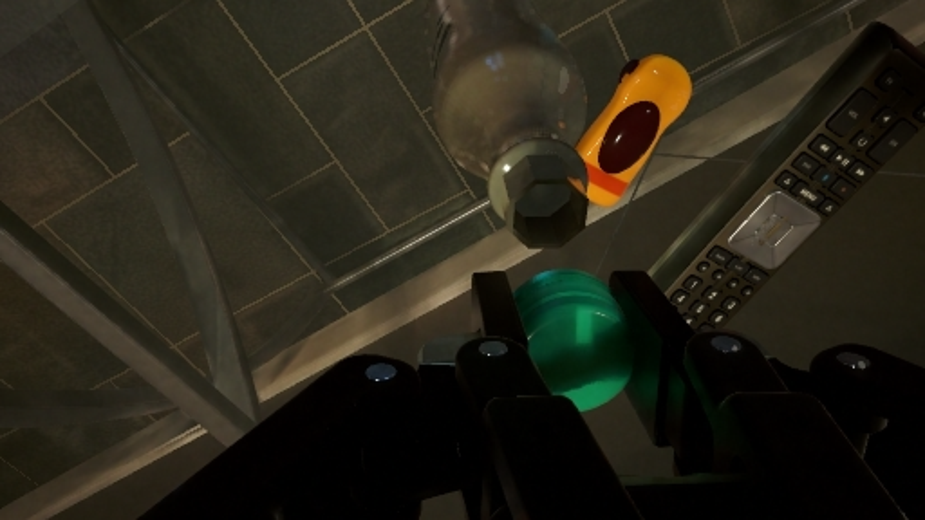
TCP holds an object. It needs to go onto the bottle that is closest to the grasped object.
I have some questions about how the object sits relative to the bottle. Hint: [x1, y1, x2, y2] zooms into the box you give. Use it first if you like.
[370, 100, 690, 420]
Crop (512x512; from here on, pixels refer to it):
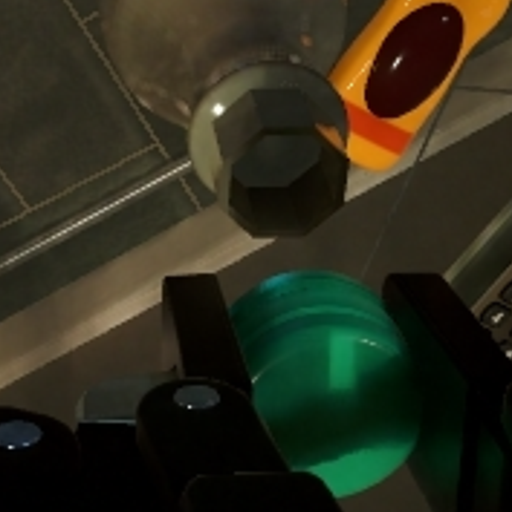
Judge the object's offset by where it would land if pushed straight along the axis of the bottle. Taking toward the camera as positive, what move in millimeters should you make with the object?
8.2 mm
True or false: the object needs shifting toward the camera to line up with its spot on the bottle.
True
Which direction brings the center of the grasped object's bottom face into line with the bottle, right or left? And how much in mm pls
Right, 4.6 mm
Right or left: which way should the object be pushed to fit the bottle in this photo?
It should be pushed to the right.
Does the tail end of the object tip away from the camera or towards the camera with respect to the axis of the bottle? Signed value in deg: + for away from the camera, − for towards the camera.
-7.7
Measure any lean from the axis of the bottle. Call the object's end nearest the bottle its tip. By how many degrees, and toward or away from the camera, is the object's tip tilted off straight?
7.7 degrees, away from the camera.
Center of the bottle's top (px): (284, 184)
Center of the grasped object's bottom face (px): (303, 352)
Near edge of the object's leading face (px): (277, 272)
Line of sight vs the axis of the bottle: 32.0°
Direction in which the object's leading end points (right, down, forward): [-0.05, -0.44, 0.90]
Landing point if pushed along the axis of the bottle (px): (268, 235)
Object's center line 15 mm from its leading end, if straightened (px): (325, 426)
